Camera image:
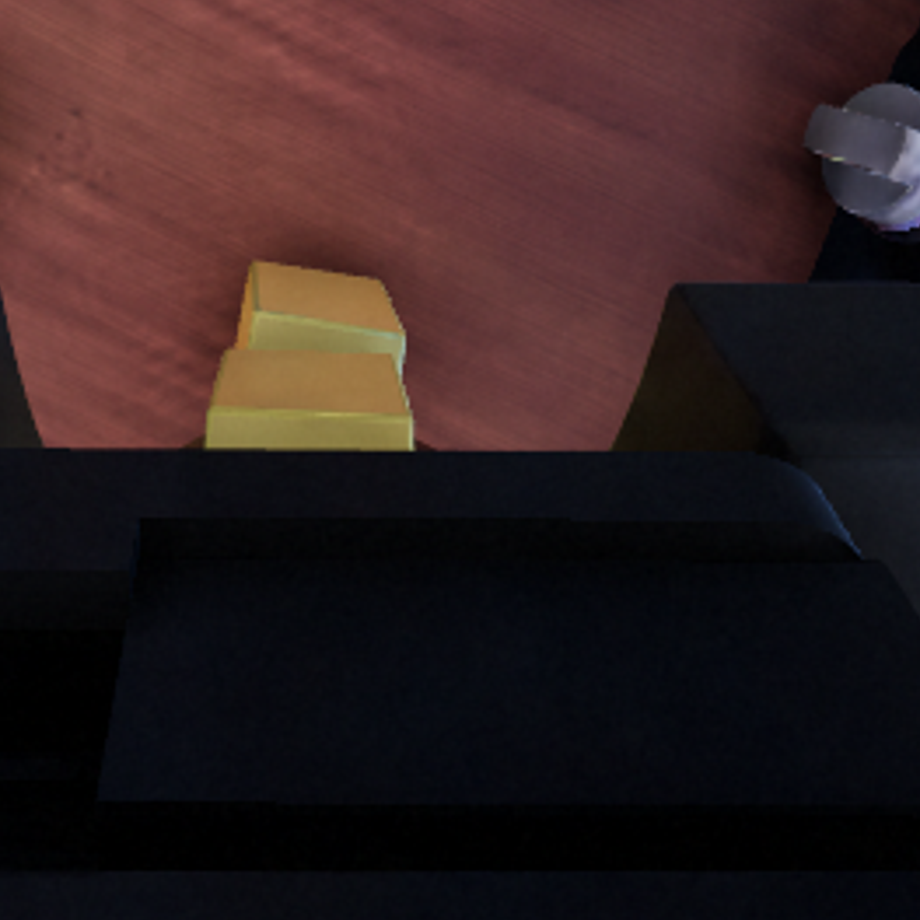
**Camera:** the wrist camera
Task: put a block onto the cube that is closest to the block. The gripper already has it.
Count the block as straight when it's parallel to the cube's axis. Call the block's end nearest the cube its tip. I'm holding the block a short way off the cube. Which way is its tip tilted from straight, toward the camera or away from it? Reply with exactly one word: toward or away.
away
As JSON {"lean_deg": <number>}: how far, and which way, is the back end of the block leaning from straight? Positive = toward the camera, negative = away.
{"lean_deg": 7}
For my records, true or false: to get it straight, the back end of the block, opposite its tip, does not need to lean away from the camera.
False
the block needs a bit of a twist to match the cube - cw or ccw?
cw
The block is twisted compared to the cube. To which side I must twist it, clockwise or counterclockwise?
Clockwise
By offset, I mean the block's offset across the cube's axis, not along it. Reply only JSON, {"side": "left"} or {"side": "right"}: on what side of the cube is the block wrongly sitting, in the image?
{"side": "left"}
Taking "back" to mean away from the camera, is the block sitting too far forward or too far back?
too far back
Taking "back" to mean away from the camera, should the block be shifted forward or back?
forward
